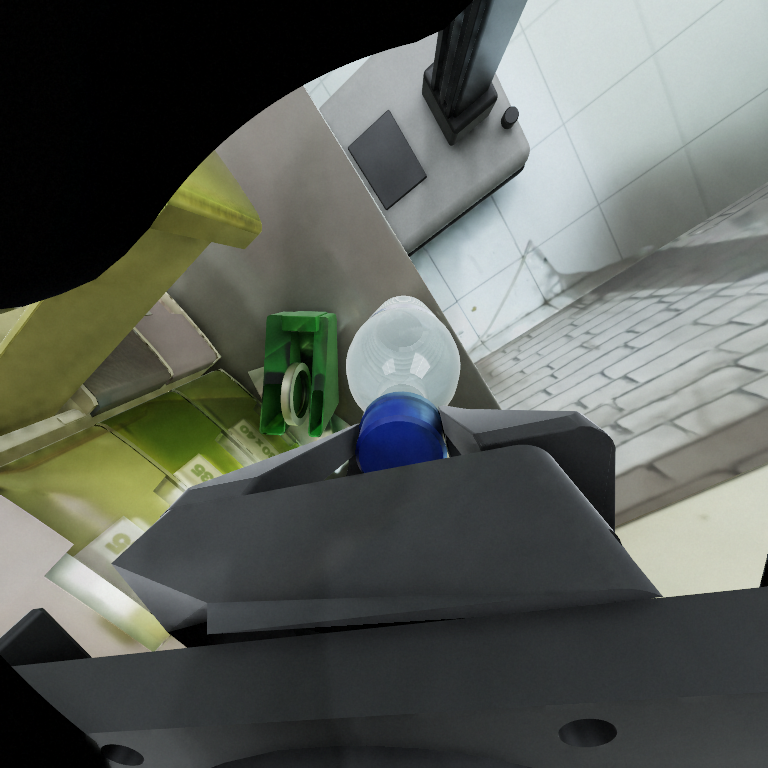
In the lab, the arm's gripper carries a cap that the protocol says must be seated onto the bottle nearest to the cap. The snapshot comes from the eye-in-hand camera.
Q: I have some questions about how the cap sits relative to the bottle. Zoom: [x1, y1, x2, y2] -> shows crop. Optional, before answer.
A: [300, 340, 470, 510]
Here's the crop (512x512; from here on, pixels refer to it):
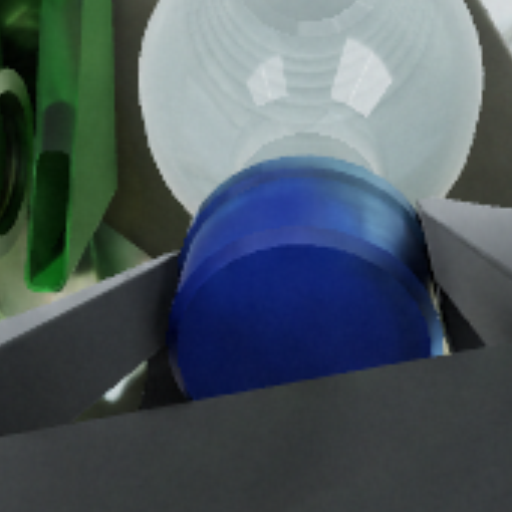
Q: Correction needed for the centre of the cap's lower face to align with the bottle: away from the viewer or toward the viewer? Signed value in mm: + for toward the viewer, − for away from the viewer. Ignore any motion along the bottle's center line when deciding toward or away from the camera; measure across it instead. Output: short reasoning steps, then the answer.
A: Leading end at (306, 270), bottle at (307, 203)
Gap along the axis ≈ 30.1 mm
Pushed straight on, it lands at (307, 186)
Its miss has a component of 16.6 px toward the viewer
Scale that way ≈ 5.28 px/mm
Offset = 16.6 / 5.28 = 3.1 mm
Answer: -3.1
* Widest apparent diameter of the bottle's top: 150 px
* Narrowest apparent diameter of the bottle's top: 136 px
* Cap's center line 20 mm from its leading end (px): (303, 356)
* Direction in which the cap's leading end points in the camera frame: [0.08, -0.37, 0.93]
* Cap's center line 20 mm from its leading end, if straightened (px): (305, 351)
